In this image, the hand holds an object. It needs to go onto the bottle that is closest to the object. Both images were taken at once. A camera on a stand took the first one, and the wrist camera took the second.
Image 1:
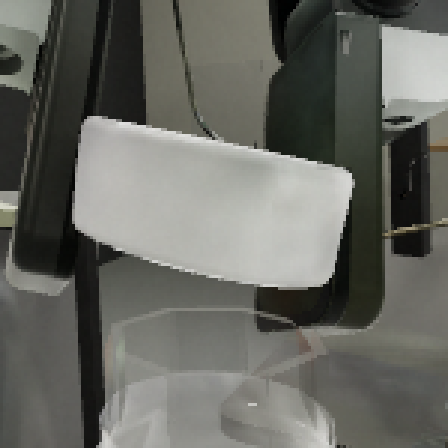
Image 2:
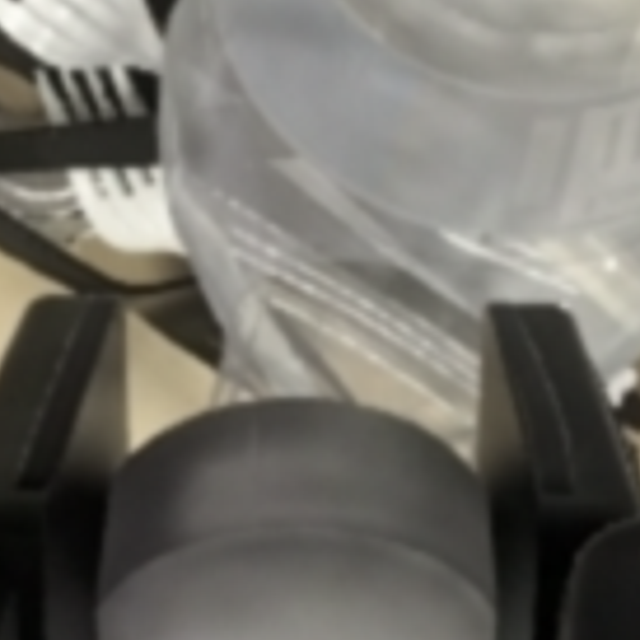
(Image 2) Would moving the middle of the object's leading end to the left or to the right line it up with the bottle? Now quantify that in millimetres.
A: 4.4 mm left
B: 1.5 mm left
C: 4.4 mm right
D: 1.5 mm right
D

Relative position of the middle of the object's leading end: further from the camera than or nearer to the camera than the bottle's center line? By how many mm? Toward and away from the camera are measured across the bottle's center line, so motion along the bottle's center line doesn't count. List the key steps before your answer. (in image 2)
Image 2: leading end at [295, 529], bottle at [341, 454]
Image 1: leading end at [190, 246], bottle at [208, 336]
Let g be the gap along the axis, d the offset away from image 2's camera, and s the offset to the right in image 2
s ≈ -1.5 mm
In image 2 it looks 6.3 mm out along the axis: 0.75 g + 0.67 d = 6.3
In image 1 it looks 9.7 mm out along the axis: 0.95 g - 0.32 d + 0.01 s = 9.7
Solving: g = 9.7 mm, d = -1.5 mm
Answer: Nearer, 1.5 mm

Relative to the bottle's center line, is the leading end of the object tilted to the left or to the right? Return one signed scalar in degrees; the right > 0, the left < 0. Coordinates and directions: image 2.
-15
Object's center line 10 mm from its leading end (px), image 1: [210, 159]
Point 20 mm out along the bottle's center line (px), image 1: [200, 155]
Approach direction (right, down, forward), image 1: [0.06, 1.00, 0.05]
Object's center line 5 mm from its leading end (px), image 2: [295, 585]
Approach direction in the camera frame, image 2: [0.24, -0.58, 0.78]
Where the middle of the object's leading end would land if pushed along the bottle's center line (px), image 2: [327, 435]
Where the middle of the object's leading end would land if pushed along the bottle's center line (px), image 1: [194, 332]

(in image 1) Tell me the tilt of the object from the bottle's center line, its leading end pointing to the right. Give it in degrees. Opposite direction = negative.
-15

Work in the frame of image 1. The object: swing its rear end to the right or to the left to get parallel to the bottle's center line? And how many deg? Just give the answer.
Left, 15 degrees
